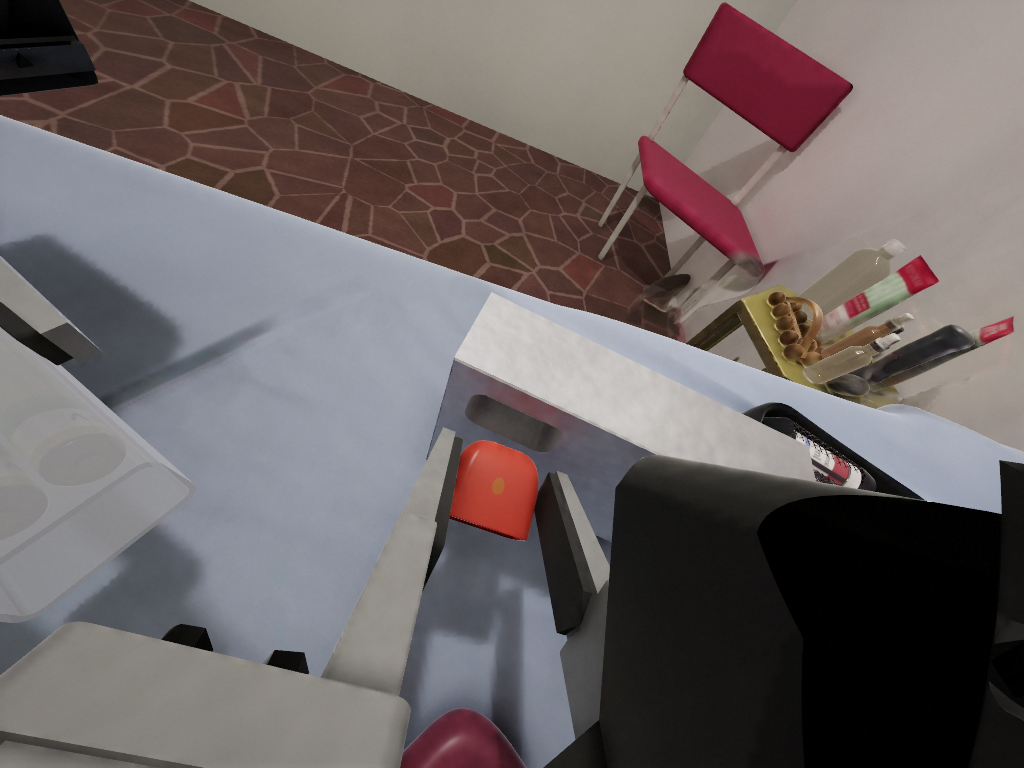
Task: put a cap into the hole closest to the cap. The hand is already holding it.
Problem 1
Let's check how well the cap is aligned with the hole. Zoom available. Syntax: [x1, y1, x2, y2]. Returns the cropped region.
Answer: [400, 320, 610, 530]
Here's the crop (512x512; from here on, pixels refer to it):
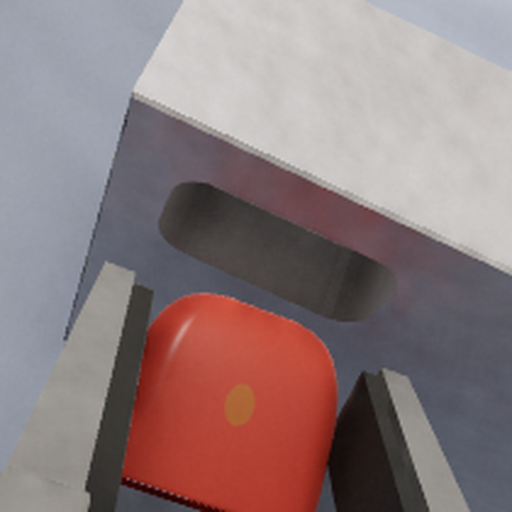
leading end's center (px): [253, 314]
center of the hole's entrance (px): [273, 256]
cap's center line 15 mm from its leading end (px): [220, 422]
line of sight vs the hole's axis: 62°
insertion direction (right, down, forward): [0.31, -0.76, 0.57]
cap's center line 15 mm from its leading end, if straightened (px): [214, 415]
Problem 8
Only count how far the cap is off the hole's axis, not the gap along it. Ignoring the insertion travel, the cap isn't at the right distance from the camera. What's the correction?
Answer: Bring it closer to the camera.
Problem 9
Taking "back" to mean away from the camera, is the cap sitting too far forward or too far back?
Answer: too far back
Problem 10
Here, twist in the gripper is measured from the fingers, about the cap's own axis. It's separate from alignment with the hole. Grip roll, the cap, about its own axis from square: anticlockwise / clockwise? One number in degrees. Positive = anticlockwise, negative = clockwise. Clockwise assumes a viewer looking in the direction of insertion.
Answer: 2
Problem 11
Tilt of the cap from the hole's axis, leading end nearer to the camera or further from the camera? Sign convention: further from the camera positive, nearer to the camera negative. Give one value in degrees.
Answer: -9
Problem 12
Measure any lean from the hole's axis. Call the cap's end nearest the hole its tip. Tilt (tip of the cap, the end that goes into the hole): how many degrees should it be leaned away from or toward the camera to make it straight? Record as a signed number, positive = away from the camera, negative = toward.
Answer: 9°
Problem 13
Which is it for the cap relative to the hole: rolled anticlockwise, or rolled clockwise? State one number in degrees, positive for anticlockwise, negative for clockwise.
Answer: -2
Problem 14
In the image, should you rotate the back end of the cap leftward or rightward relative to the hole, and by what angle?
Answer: Leftward, 4°
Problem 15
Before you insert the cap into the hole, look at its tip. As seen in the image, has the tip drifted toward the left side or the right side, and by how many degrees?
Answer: The left side, 4 degrees
